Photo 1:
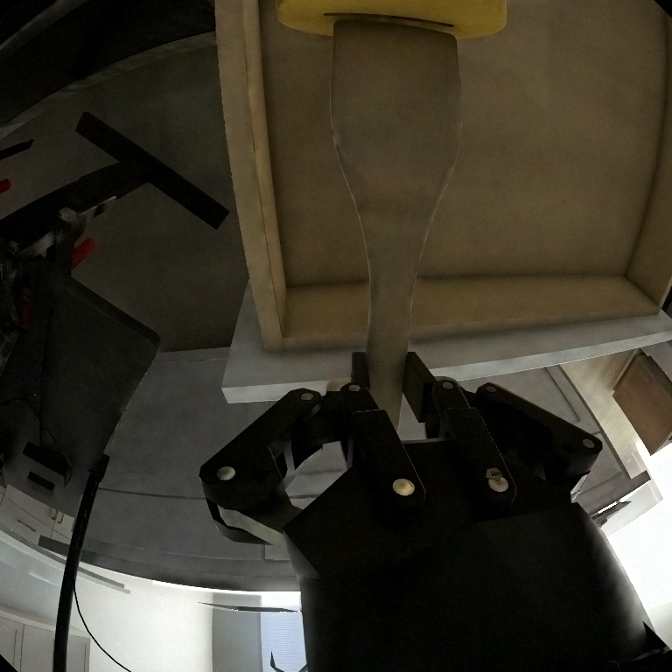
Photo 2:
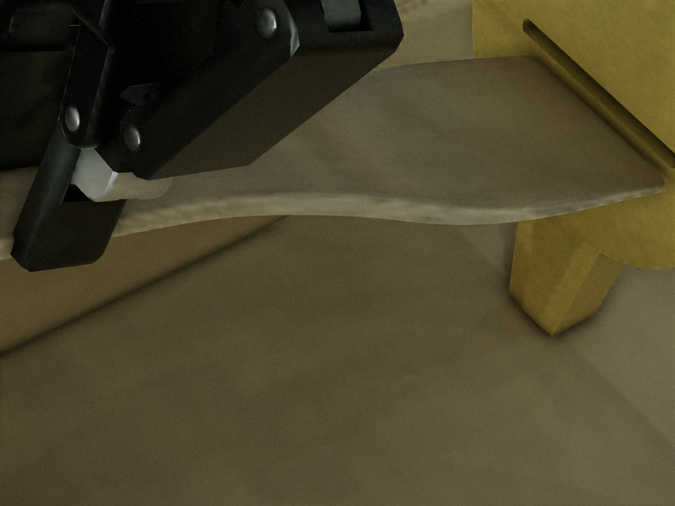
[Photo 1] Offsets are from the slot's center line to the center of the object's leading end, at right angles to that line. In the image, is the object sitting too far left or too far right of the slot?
Right
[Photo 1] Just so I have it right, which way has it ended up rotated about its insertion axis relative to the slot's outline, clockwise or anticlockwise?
Anticlockwise
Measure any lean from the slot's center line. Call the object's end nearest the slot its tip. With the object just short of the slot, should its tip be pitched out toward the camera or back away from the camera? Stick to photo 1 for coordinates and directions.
Out toward the camera
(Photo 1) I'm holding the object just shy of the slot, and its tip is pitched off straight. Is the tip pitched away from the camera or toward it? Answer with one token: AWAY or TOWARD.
AWAY
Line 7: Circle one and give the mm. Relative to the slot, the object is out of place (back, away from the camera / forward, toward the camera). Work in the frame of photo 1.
Back, away from the camera, 7.3 mm
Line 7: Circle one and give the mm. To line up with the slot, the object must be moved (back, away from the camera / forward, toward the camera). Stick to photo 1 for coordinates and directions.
Forward, toward the camera, 7.3 mm
